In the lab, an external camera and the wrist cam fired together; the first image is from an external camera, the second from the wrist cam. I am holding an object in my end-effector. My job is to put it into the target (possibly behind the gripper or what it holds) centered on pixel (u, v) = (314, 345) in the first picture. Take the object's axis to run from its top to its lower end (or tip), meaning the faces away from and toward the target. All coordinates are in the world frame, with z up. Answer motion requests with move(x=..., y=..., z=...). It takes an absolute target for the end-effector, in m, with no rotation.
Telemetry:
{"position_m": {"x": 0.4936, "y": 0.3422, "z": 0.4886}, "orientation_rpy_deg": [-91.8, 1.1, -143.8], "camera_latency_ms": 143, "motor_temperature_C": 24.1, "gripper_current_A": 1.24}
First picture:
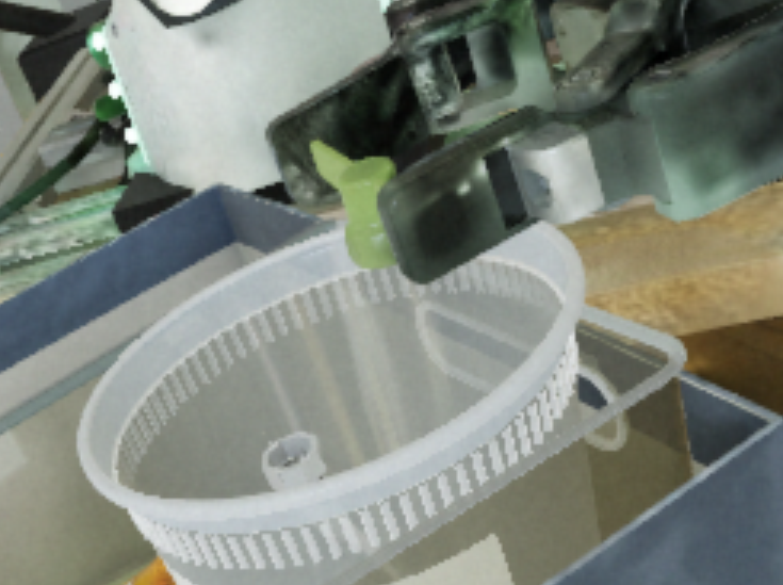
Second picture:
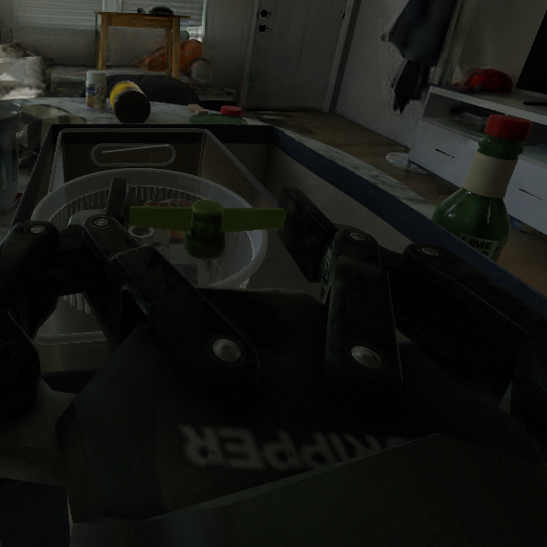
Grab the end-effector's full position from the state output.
{"x": 0.4936, "y": 0.3422, "z": 0.4886}
